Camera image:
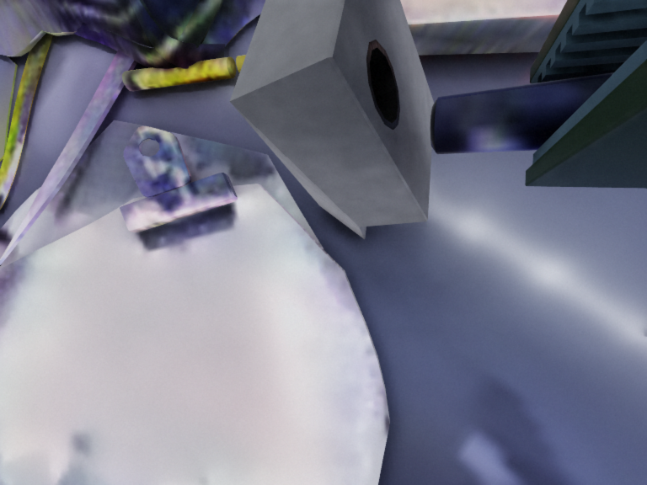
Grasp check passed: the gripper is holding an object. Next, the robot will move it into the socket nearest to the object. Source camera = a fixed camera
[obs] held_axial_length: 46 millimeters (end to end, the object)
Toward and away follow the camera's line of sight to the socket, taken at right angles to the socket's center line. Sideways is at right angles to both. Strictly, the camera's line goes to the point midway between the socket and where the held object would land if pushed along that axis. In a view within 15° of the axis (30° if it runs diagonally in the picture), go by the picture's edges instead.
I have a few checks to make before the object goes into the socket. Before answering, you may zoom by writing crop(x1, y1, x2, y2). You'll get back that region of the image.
crop(260, 0, 610, 350)
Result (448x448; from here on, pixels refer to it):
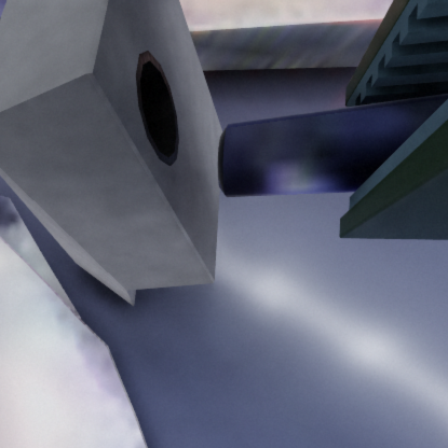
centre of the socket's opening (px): [160, 111]
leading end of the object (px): [220, 162]
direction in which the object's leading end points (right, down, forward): [-0.90, -0.08, 0.43]
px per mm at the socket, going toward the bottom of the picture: 5.6
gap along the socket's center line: 10.5 mm
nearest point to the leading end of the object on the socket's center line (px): [215, 92]
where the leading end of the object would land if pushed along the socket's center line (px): [165, 175]

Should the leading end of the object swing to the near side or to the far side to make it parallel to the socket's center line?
far side

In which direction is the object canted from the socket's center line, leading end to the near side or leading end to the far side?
near side

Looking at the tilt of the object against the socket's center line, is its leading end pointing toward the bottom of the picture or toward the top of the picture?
up

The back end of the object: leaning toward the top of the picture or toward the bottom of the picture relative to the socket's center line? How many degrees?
9° down
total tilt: 10°
